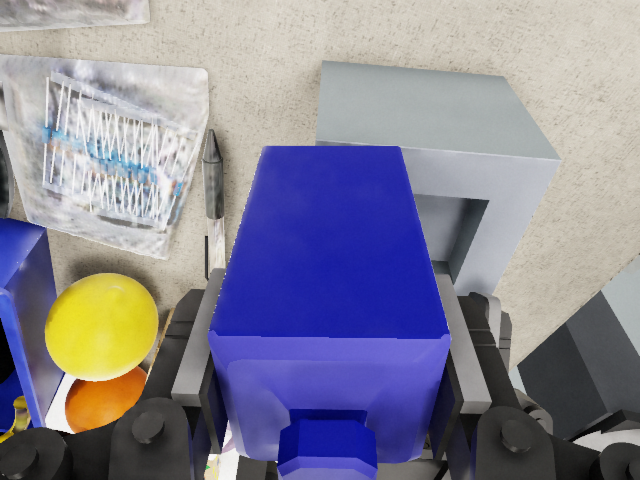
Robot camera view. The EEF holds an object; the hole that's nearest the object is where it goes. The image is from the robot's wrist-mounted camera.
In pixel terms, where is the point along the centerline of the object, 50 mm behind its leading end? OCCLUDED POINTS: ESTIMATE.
x=329, y=308

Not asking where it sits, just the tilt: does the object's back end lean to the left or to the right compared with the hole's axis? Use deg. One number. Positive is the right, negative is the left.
+1

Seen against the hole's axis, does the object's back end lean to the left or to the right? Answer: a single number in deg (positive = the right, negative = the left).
+1

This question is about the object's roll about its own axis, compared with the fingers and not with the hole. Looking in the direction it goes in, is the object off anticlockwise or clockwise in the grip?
anticlockwise

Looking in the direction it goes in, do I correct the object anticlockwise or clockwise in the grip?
clockwise

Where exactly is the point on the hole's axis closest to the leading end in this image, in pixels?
x=417, y=268

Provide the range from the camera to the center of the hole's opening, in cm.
19.0 cm

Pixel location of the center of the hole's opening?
x=412, y=241

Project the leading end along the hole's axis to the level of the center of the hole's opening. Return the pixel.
x=331, y=177

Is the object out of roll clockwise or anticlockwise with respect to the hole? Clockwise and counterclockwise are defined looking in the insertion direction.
Anticlockwise

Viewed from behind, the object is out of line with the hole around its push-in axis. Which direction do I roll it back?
Clockwise

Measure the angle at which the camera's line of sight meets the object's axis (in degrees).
33°

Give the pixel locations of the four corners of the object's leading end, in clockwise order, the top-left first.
x=261, y=144, x=401, y=144, x=389, y=253, x=272, y=252

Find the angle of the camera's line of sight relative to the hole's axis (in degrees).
43°

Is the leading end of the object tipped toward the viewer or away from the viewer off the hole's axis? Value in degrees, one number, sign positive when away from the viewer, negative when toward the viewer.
+4

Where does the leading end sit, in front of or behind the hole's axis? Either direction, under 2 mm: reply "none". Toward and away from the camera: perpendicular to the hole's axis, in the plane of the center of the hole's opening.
In front

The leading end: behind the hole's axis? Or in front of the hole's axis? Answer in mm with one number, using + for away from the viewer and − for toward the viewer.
-36.8
